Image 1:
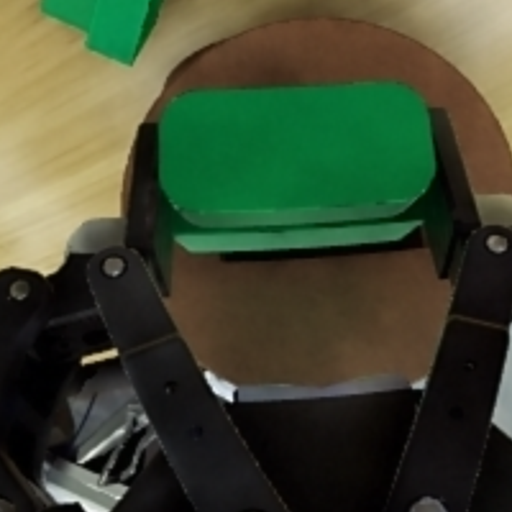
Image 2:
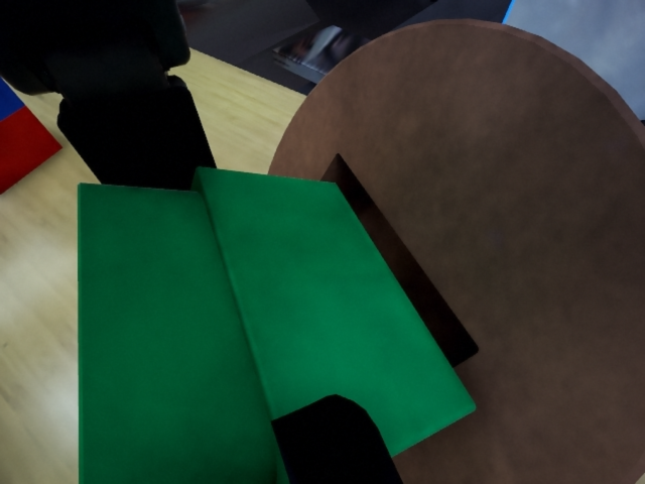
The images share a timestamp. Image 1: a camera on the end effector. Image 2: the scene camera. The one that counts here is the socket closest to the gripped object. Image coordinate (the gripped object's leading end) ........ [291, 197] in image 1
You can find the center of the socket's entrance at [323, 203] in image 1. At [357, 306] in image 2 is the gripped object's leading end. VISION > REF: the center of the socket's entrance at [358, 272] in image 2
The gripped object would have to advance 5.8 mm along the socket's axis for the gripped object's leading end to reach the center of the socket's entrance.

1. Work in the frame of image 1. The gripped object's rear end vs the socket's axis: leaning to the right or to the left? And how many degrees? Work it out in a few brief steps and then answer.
Leading end at [291, 197]
50 mm back along its center line: [296, 155]
If it were straight, that would be at [290, 166]
The difference has a component of 5.6 px to the right
At about 4.44 px/mm, that's 5.6 / 4.44 = 1.3 mm
Its rear end leans asin(1.3 / 50) = 1° that way, so its leading end points to the left
So: 1° right
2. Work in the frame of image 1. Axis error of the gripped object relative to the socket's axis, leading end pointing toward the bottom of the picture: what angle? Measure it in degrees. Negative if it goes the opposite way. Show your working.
Leading end at [291, 197]
50 mm back along its center line: [296, 155]
If it were straight, that would be at [290, 166]
The difference has a component of 10.9 px toward the top of the picture
At about 4.29 px/mm, that's 10.9 / 4.29 = 2.5 mm
Its rear end leans asin(2.5 / 50) = 3° that way, so its leading end points toward the bottom of the picture
So: 3
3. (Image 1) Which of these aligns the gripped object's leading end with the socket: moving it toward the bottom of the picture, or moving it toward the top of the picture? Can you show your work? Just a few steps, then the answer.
Leading end at [291, 197], socket at [323, 203]
Gap along the axis ≈ 5.8 mm
Pushed straight in, it lands at [291, 200]
Its miss has a component of 2.3 px toward the top of the picture
Scale that way ≈ 3.15 px/mm
Offset = 2.3 / 3.15 = 0.7 mm
So: Down
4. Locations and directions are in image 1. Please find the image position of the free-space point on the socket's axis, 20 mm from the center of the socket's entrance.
[326, 193]
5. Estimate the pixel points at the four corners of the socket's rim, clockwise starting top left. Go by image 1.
[215, 155], [421, 142], [434, 246], [219, 262]
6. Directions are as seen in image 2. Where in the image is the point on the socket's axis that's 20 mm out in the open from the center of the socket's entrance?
[301, 276]
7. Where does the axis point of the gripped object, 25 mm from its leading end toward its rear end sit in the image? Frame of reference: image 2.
[270, 321]
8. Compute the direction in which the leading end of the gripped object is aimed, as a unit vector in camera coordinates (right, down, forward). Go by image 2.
[0.81, -0.01, 0.59]
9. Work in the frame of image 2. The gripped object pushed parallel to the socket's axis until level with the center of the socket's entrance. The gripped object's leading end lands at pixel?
[372, 304]
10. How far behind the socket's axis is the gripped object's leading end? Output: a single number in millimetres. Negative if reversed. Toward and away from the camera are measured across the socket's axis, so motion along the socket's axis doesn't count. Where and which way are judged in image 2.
-3.6
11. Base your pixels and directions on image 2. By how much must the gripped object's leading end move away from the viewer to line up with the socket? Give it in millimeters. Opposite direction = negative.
3.6
